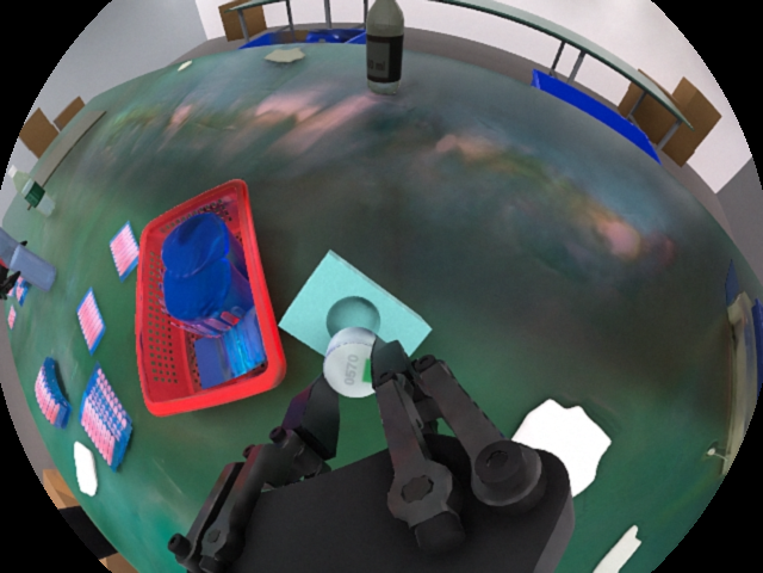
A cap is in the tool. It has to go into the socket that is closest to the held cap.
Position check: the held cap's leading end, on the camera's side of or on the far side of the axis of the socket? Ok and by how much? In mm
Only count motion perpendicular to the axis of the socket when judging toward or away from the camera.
far side, 9.3 mm
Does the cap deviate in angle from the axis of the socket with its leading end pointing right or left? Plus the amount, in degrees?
right, 6 degrees
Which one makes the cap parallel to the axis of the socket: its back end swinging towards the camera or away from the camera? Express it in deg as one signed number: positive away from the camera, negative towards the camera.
+3
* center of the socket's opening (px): [353, 322]
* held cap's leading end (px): [356, 353]
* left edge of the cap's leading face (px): [328, 356]
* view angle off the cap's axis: 25 degrees
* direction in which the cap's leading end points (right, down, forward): [-0.05, -0.18, 0.98]
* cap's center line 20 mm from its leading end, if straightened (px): [359, 371]
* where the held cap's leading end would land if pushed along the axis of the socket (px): [353, 336]
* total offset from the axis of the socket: 9.4 mm
